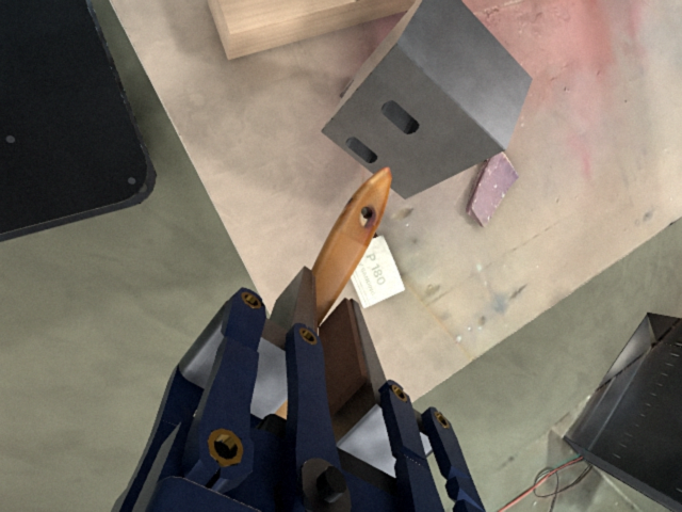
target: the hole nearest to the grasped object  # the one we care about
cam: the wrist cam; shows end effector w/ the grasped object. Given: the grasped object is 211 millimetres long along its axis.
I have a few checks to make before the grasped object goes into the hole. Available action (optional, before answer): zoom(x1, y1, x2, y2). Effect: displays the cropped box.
zoom(270, 70, 480, 280)
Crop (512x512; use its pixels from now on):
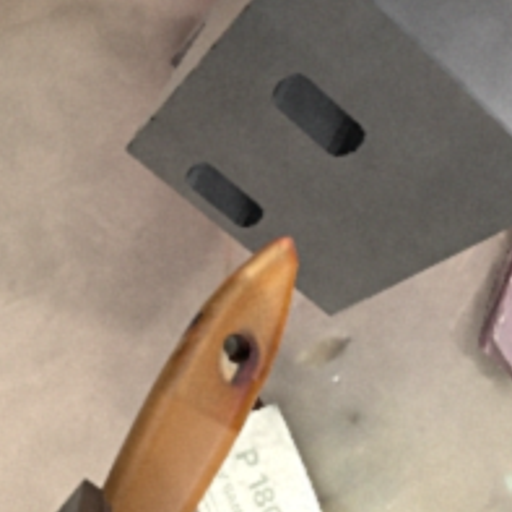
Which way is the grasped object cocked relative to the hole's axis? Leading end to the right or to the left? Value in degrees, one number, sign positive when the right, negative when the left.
0.7
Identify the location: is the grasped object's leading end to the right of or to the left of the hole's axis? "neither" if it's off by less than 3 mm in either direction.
Right
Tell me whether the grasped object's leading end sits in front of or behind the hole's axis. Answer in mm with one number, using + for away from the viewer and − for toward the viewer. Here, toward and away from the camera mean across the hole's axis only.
2
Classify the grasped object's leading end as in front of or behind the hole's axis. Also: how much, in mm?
Behind, 2 mm
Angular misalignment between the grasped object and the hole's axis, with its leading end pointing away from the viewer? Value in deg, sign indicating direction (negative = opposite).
-1.4
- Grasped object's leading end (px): [287, 239]
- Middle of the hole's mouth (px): [318, 116]
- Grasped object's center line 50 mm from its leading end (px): [187, 424]
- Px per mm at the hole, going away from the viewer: 3.2
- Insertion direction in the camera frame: [0.43, -0.82, 0.37]
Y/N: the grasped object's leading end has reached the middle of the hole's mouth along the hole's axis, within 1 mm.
No
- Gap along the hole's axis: 32 mm
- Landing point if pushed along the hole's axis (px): [341, 137]
